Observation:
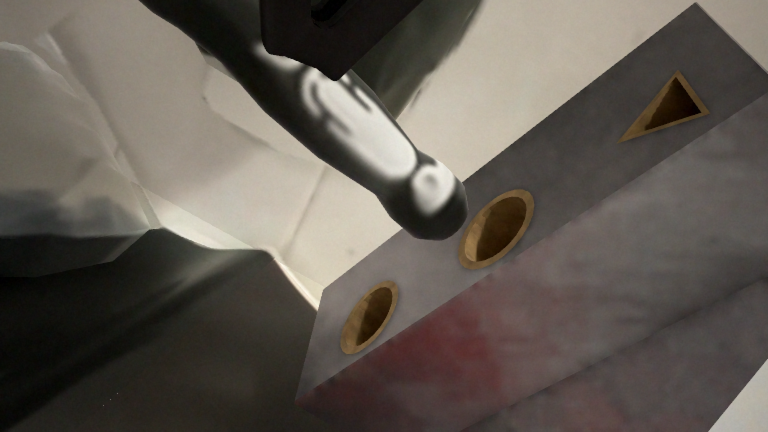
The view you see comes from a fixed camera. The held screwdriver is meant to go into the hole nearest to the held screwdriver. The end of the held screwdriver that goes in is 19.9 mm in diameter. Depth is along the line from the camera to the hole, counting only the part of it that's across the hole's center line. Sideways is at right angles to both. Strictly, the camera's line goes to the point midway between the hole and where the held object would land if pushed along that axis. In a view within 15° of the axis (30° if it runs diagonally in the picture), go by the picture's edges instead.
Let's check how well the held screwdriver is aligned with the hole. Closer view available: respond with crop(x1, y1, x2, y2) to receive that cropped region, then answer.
crop(240, 30, 590, 380)
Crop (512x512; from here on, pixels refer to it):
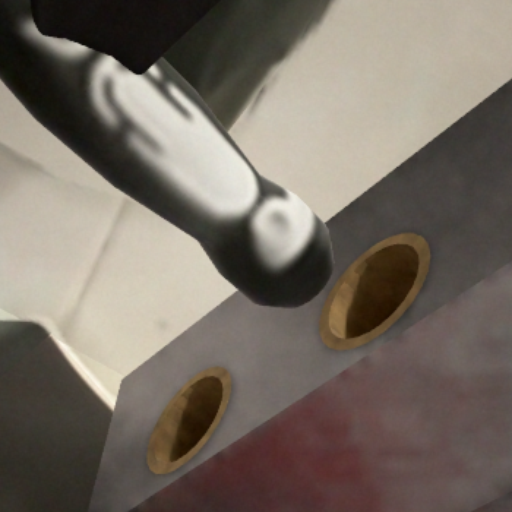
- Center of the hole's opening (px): (372, 290)
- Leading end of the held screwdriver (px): (304, 277)
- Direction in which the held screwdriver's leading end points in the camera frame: [0.66, 0.57, 0.50]
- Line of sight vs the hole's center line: 61 deg
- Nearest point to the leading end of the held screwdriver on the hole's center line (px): (333, 256)
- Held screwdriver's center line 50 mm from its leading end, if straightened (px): (100, 104)
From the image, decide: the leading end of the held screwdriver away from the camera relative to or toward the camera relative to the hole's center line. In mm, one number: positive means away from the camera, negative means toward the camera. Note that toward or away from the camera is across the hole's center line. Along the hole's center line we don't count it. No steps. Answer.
3.3
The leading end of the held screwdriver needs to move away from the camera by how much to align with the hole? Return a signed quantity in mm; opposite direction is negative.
-3.3
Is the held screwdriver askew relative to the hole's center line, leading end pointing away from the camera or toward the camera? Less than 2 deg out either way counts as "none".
Away
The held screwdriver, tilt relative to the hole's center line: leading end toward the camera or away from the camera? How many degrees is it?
Away, 9 deg
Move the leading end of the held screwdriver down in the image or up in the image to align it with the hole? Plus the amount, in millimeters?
Up, 6.6 mm
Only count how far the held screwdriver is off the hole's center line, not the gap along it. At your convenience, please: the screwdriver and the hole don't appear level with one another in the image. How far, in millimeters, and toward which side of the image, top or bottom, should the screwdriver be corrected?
Toward the top, 6.6 mm
